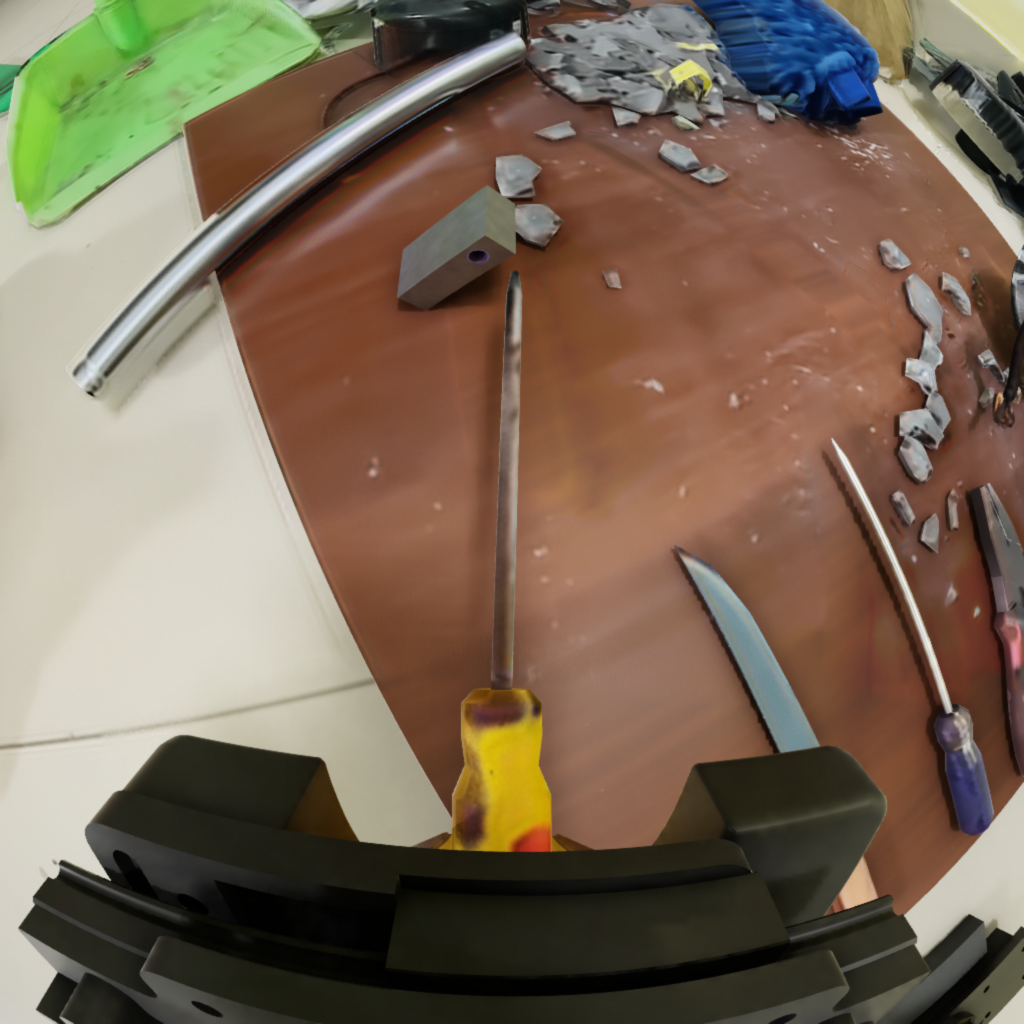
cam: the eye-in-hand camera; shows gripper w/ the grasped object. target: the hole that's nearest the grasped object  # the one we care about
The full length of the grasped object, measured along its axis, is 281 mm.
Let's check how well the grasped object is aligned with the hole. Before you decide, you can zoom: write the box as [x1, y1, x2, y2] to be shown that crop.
[450, 200, 600, 350]
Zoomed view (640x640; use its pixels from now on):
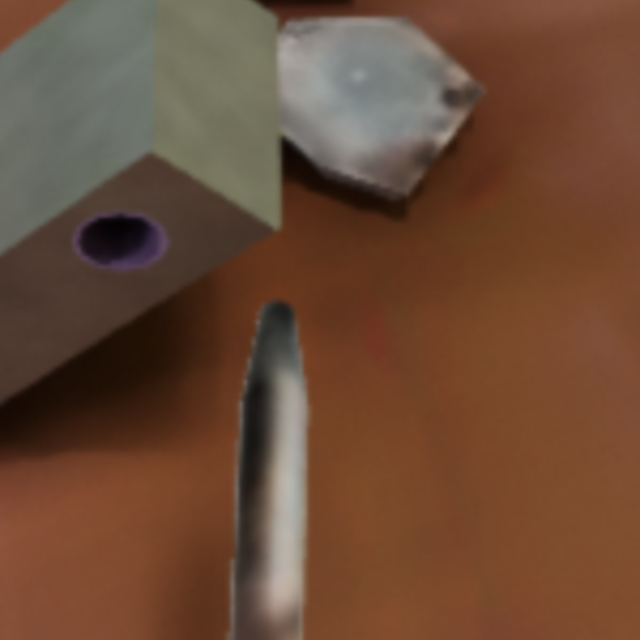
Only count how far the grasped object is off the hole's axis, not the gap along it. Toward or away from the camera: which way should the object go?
Away from the camera
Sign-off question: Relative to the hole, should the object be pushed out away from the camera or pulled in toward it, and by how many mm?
Out away from the camera, 2.4 mm
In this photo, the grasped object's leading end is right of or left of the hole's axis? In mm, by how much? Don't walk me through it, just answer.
14.6 mm right
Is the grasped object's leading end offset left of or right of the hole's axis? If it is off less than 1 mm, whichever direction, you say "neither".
right
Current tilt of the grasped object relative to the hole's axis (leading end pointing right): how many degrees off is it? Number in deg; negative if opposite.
1
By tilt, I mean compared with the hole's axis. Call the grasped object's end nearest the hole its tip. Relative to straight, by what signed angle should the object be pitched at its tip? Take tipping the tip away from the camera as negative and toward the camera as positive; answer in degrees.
+4°
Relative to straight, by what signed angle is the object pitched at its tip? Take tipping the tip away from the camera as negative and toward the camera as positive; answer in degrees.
-4°
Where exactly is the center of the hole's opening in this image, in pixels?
(120, 241)
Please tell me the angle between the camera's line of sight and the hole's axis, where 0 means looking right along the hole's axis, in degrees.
50
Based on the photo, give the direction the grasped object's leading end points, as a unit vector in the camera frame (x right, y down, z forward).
[0.00, -0.96, 0.28]
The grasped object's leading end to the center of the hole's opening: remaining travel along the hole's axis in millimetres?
10.5 mm
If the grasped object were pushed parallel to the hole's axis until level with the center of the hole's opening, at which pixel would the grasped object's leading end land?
(275, 226)
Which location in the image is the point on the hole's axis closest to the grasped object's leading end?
(117, 326)
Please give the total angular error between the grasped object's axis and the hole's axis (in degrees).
4
